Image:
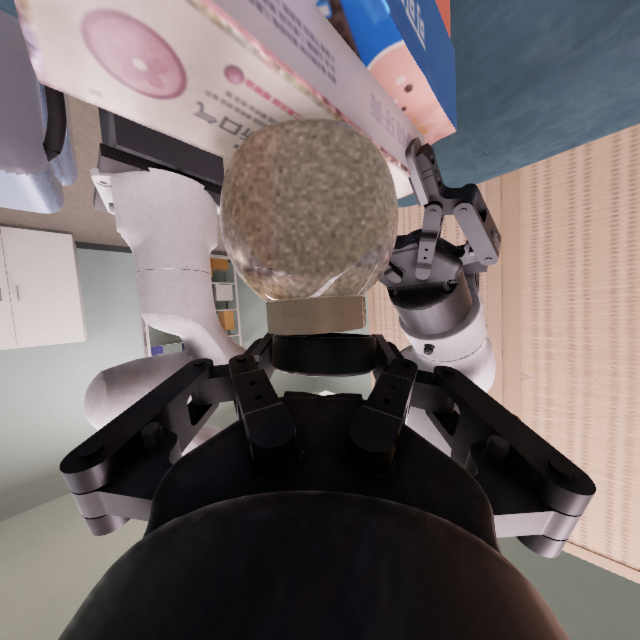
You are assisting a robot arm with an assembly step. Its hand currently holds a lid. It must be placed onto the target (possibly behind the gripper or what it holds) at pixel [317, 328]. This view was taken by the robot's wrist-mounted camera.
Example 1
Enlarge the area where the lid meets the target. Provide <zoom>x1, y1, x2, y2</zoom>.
<zoom>240, 230, 460, 450</zoom>
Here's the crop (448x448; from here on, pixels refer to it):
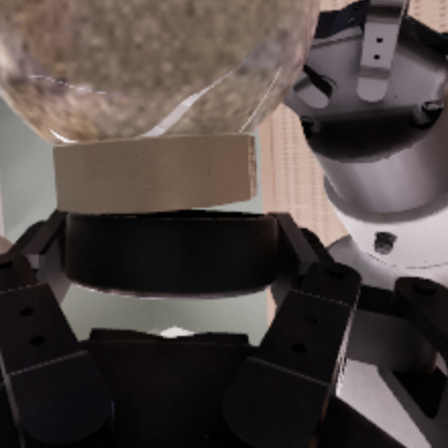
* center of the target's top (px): x=157, y=199
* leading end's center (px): x=171, y=212
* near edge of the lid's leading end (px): x=174, y=218
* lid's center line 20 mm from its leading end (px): x=170, y=275
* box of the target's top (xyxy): [57, 190, 257, 213]
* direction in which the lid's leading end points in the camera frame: [0.02, -1.00, 0.02]
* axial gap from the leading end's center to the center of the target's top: 0.53 cm
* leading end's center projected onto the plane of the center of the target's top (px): x=170, y=195
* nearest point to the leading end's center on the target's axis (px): x=158, y=217
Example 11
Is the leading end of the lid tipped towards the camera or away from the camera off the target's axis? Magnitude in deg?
away, 4.6°
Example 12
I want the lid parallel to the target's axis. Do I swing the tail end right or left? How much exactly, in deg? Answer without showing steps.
right, 4.7°
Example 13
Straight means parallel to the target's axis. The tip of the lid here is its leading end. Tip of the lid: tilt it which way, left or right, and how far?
4.7° to the left
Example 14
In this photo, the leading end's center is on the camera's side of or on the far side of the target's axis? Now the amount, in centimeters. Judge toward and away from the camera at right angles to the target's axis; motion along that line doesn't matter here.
Hard to tell from this view: probably between 0.30 cm to the camera's side and 2.30 cm to the far side. I'd look again from closer, or from another side.
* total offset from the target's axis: 1.10 cm
